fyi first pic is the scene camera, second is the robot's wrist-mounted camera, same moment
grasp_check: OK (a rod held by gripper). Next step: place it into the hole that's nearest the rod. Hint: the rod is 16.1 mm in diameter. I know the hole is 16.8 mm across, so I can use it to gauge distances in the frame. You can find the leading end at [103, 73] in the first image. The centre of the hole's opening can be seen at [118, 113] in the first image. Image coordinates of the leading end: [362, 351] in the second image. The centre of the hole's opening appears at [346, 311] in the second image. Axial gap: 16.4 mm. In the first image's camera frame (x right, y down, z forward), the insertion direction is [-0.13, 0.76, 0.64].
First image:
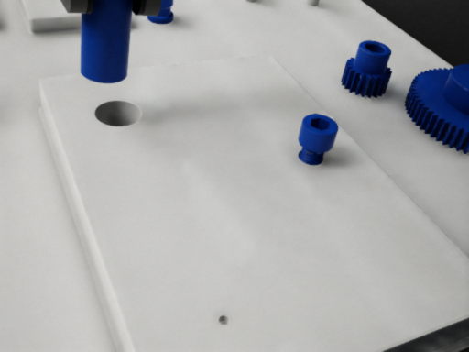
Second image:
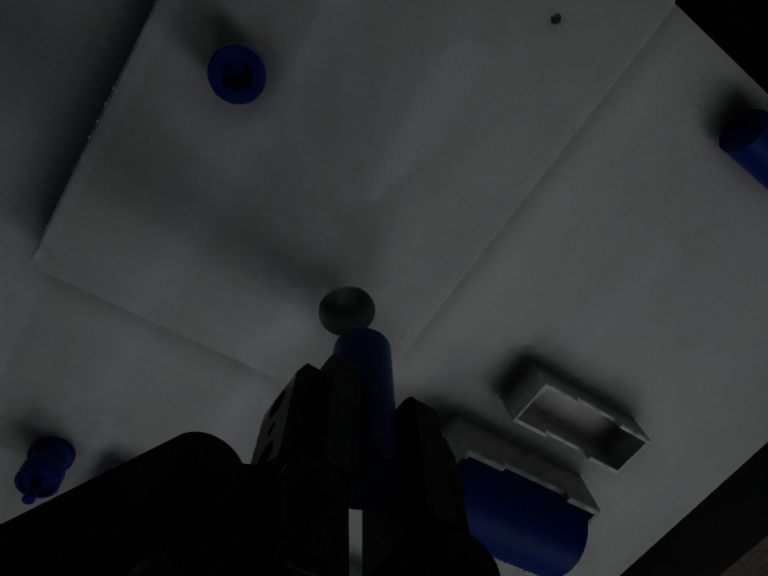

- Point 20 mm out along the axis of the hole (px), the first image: [117, 65]
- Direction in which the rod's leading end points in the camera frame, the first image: [-0.18, 0.80, 0.57]
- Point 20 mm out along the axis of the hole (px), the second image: [352, 347]
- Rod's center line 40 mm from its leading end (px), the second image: [361, 451]
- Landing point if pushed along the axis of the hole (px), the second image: [356, 322]
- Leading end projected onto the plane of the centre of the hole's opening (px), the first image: [105, 112]
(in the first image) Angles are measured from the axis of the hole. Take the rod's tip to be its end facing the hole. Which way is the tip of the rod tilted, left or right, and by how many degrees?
Left, 4 degrees
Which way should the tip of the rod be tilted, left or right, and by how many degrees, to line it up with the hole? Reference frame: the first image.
Right, 4 degrees
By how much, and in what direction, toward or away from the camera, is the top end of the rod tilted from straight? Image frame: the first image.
4° away from the camera
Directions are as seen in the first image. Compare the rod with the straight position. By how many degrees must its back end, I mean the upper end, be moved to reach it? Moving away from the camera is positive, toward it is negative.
-4°
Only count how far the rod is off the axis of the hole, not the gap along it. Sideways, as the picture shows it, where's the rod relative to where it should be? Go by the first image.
Too far left
